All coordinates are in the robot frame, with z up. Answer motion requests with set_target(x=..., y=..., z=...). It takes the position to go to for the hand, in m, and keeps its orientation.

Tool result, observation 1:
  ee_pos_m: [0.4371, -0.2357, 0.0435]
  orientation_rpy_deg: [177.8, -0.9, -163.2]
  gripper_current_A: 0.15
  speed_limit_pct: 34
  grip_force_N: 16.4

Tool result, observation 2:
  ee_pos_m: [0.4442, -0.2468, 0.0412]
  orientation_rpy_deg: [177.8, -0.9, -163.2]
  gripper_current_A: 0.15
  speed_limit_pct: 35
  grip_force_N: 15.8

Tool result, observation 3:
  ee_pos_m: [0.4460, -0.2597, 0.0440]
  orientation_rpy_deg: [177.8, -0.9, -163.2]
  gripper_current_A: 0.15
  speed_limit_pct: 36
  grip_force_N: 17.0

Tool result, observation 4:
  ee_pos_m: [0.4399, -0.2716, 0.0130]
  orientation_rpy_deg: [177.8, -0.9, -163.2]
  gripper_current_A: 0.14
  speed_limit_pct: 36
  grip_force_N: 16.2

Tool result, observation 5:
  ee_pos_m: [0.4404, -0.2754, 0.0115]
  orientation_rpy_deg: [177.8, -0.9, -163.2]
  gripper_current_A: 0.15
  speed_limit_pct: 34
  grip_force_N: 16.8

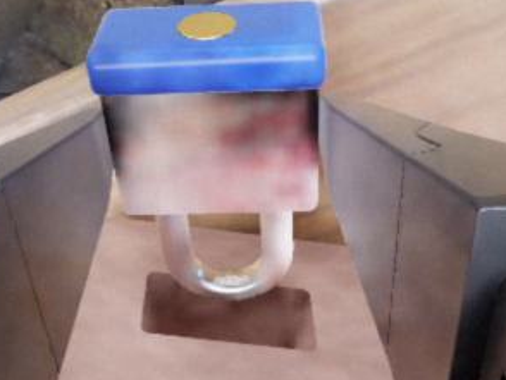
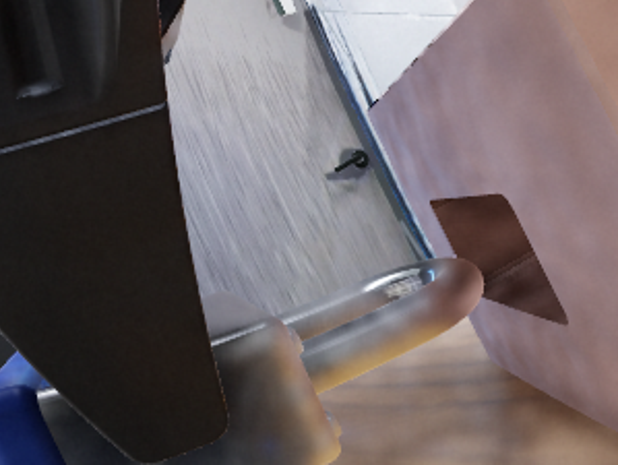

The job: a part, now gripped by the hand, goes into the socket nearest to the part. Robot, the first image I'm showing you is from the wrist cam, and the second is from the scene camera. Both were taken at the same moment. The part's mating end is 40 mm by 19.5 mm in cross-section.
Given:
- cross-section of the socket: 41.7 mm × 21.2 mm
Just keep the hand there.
set_target(x=0.4404, y=-0.2754, z=0.0115)
